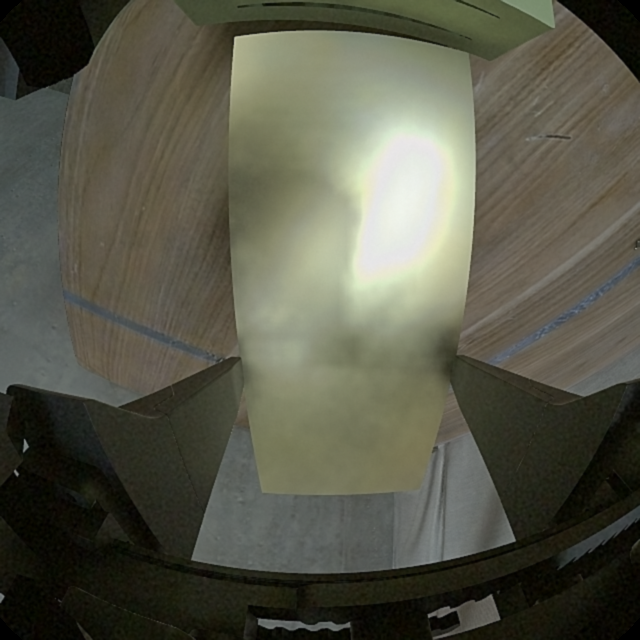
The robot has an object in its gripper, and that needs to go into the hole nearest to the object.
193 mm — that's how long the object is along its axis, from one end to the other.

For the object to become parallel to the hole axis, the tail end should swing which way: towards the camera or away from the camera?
away
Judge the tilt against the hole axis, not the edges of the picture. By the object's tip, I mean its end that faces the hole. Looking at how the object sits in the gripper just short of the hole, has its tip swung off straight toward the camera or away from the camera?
Its tip has swung 5.1° away from the camera.
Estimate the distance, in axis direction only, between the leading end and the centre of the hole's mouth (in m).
0.0103 m
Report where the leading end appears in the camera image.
(356, 32)
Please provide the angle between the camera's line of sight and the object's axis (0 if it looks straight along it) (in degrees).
55.5°
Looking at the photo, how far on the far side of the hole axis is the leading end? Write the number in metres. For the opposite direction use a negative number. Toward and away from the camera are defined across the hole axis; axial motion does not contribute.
0.0007
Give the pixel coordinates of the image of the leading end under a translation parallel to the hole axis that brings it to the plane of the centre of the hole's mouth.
(358, 10)
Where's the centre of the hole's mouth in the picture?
(359, 9)
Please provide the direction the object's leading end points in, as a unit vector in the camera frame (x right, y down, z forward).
[0.00, -0.94, -0.35]
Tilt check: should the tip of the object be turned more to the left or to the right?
right
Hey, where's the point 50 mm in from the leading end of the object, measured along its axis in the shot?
(358, 165)
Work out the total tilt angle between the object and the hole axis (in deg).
7.6°
